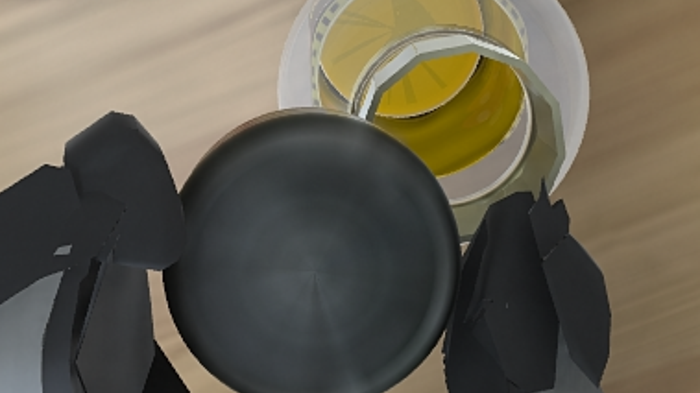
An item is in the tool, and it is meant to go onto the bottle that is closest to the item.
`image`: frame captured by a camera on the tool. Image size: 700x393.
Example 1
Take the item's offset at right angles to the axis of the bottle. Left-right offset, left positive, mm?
27 mm
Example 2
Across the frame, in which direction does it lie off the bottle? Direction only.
left
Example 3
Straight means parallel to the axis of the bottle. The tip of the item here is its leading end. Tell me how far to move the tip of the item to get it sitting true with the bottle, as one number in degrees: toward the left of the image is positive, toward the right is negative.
-6.8°
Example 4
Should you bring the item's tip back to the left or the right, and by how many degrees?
The right, 6.8°
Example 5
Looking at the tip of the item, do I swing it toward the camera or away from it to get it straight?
Toward
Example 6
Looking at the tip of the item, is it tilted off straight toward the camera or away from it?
Away
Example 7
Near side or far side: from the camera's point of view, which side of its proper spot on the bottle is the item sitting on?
Far side
